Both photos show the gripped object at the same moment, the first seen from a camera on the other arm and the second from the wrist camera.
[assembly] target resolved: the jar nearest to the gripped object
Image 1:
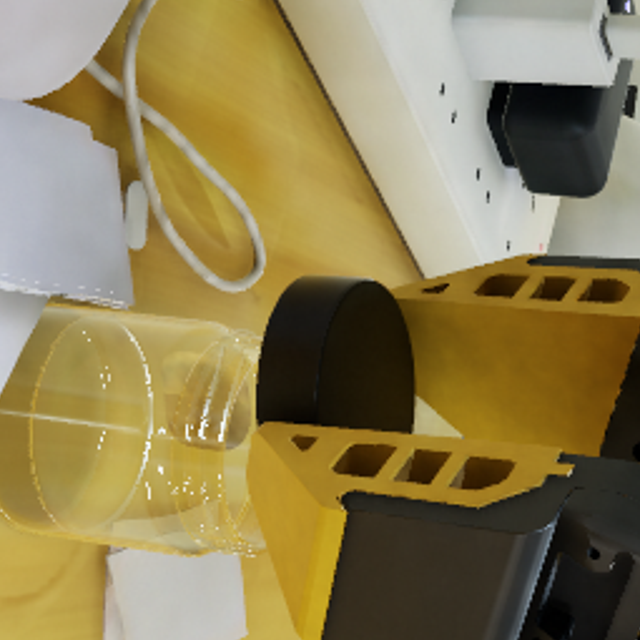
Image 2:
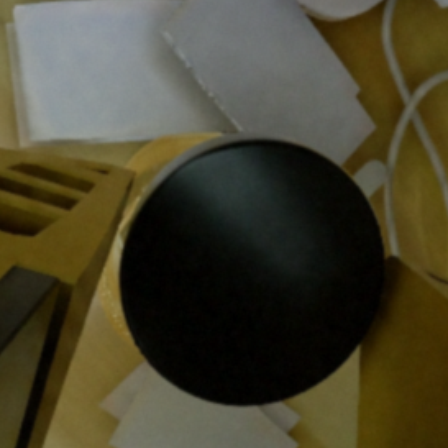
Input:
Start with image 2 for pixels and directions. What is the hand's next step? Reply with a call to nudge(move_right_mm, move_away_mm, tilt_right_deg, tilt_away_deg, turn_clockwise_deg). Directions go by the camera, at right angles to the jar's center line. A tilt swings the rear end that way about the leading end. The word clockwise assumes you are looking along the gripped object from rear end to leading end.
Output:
nudge(-10.0, 5.7, -1, 3, 0)
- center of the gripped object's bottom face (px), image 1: (308, 398)
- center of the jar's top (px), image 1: (270, 449)
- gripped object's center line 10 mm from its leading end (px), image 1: (353, 401)
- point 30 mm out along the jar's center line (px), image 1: (405, 467)
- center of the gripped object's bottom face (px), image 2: (247, 254)
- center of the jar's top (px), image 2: (203, 276)
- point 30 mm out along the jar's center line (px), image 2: (211, 350)
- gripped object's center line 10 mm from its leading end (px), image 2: (254, 270)
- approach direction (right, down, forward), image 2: [-0.14, -0.18, 0.97]
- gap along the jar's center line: 7.6 mm
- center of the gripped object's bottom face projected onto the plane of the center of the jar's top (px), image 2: (242, 241)
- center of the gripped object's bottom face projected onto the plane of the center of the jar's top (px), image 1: (274, 393)

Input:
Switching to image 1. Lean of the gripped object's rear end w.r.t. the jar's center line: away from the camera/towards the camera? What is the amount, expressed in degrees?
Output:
2° towards
